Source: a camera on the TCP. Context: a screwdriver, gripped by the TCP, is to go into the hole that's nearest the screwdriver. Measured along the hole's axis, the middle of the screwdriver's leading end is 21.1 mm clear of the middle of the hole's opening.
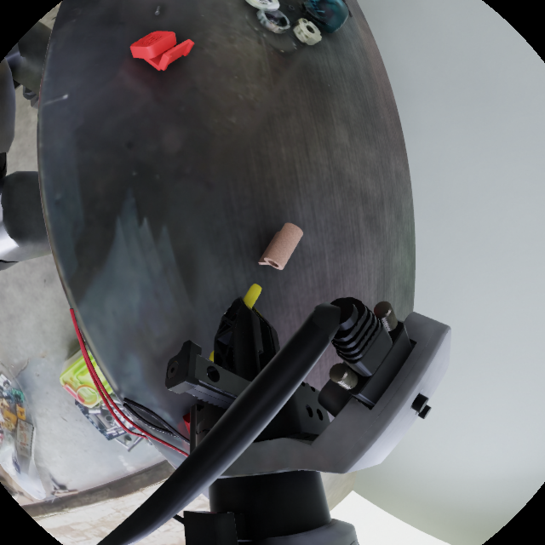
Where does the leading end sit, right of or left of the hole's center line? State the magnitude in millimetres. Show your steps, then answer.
Leading end at (257, 286), hole at (273, 263)
Gap along the axis ≈ 21.1 mm
Pushed straight in, it lands at (272, 262)
Its miss has a component of 1.8 px left
Scale that way ≈ 1.34 px/mm
Offset = 1.8 / 1.34 = 1.3 mm
So: 1.3 mm left
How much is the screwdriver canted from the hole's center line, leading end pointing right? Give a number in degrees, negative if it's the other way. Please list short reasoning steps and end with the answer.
Leading end at (257, 286)
10 mm back along its center line: (250, 297)
If it were straight, that would be at (250, 298)
The difference has a component of 0.0 px left
At about 1.4 px/mm, that's 0.0 / 1.4 = 0.0 mm
Its rear end leans asin(0.0 / 10) = 0° that way
So: 0
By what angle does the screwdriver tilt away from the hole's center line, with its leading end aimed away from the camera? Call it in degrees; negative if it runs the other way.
10
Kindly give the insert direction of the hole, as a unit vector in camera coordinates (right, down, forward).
[0.50, -0.84, 0.22]
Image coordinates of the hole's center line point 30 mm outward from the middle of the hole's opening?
(252, 298)
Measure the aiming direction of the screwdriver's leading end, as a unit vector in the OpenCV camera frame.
[0.47, -0.80, 0.38]
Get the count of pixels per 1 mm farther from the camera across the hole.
0.3
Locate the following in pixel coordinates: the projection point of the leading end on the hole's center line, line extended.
(259, 287)
